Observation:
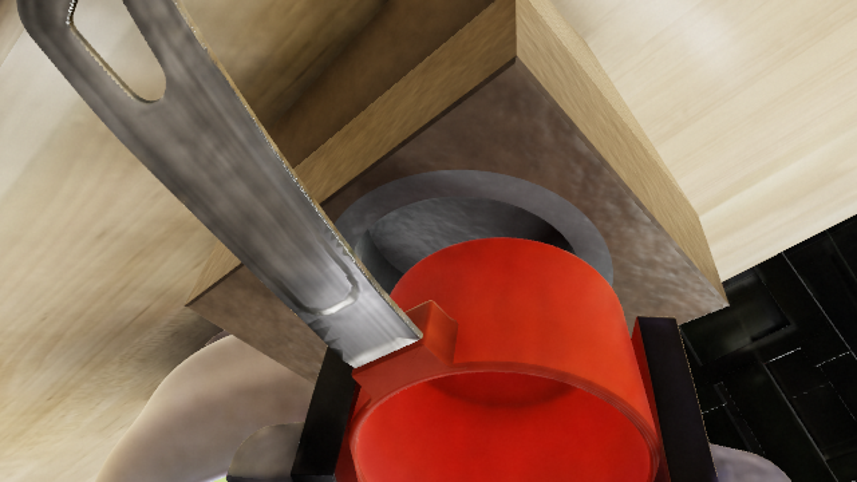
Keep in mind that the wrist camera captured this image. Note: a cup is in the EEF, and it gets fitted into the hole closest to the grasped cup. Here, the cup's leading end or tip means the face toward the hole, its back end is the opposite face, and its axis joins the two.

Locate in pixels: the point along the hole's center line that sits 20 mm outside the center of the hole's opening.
x=458, y=356

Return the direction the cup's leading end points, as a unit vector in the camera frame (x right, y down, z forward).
[0.11, -0.58, 0.81]

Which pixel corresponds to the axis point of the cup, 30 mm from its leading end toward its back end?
x=499, y=444

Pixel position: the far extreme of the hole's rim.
x=462, y=353

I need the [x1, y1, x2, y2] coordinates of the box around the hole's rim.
[350, 196, 582, 353]

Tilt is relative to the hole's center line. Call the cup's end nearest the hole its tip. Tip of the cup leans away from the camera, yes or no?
Yes

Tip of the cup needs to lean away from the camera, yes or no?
No

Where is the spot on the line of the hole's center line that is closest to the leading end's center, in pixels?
x=460, y=325

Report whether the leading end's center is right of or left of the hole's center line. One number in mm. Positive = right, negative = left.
8.9

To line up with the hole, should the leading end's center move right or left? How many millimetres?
left, 8.9 mm

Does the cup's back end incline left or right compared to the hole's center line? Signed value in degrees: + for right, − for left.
-0.4

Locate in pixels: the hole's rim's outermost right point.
x=581, y=291

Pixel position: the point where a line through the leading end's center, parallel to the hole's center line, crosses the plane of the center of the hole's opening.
x=501, y=285

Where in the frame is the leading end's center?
x=501, y=325

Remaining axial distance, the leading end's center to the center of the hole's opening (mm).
11.8 mm
